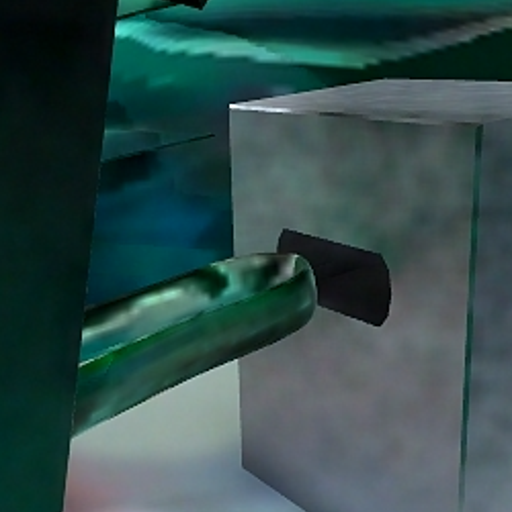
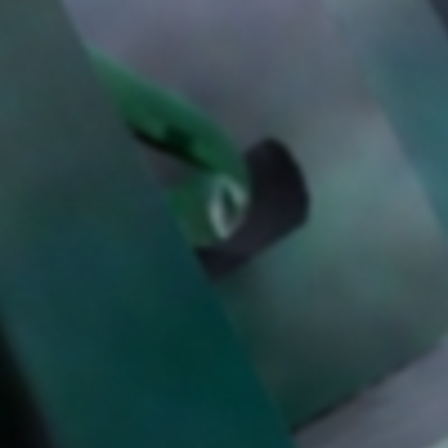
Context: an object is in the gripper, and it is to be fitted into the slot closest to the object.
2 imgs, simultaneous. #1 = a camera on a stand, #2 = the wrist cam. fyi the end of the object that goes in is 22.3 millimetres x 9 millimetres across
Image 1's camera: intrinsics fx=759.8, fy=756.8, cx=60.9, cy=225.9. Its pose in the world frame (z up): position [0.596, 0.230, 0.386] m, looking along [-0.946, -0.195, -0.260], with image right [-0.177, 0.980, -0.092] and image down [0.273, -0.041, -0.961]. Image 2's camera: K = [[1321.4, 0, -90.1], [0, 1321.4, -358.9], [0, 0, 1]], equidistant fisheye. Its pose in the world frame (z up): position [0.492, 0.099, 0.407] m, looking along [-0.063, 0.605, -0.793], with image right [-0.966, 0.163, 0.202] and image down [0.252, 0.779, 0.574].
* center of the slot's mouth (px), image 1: (329, 275)
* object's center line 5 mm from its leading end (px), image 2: (196, 198)
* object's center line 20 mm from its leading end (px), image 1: (212, 312)
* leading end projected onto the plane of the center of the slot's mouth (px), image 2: (234, 212)
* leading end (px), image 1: (303, 276)
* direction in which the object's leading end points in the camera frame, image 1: [0.88, -0.27, 0.39]
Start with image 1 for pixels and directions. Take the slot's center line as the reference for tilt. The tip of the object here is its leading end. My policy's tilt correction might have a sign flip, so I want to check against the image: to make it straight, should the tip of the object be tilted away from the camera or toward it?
The tip should be tilted away from the camera.
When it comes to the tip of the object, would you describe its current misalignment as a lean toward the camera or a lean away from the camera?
Toward
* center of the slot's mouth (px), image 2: (218, 225)
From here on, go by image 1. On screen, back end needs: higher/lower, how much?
Higher, 4°
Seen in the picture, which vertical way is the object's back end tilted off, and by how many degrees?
Down, 4°
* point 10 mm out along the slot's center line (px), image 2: (170, 212)
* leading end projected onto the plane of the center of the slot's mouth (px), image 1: (317, 272)
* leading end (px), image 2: (220, 208)
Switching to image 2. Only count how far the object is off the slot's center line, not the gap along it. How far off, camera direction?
2 mm too close to the camera.
